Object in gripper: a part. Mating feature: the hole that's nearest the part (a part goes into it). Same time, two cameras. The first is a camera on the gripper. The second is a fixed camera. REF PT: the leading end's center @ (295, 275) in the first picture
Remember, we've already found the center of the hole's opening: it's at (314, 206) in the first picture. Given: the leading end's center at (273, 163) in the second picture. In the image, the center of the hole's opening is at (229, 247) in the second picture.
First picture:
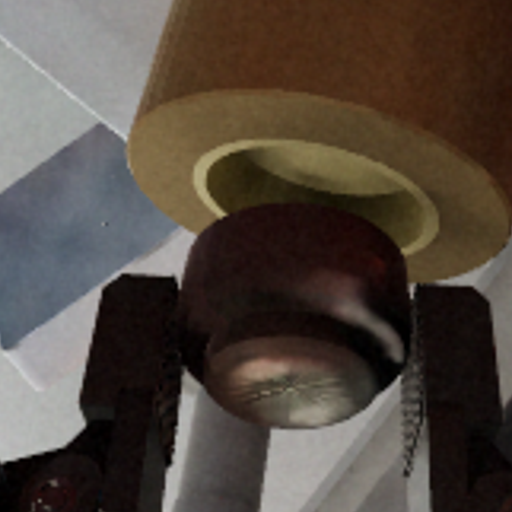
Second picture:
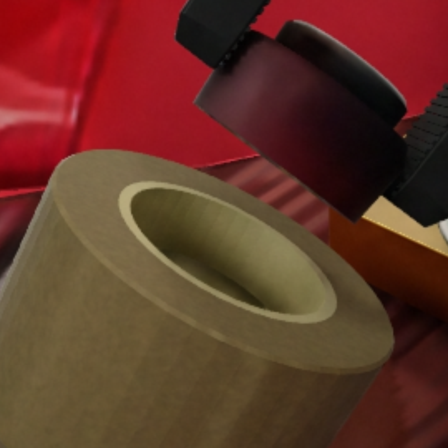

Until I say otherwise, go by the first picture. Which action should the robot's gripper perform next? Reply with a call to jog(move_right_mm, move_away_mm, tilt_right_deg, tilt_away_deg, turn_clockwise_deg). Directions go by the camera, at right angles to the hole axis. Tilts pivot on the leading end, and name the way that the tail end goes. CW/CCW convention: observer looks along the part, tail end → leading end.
jog(0.3, 4.7, -8, 16, 0)
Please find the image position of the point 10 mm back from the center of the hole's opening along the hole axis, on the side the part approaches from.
(298, 271)
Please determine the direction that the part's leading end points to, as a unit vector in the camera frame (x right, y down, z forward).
[0.06, -0.81, 0.59]
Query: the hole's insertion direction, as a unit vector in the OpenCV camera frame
[0.22, -0.91, 0.35]
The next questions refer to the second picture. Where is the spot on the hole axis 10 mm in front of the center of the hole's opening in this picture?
(262, 188)
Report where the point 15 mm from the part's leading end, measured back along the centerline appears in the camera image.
(339, 76)
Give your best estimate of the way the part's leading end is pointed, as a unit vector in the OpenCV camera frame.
[-0.59, 0.79, 0.15]
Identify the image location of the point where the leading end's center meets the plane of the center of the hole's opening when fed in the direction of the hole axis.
(233, 236)
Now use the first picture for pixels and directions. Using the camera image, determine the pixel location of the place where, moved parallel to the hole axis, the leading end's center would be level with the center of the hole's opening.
(315, 190)
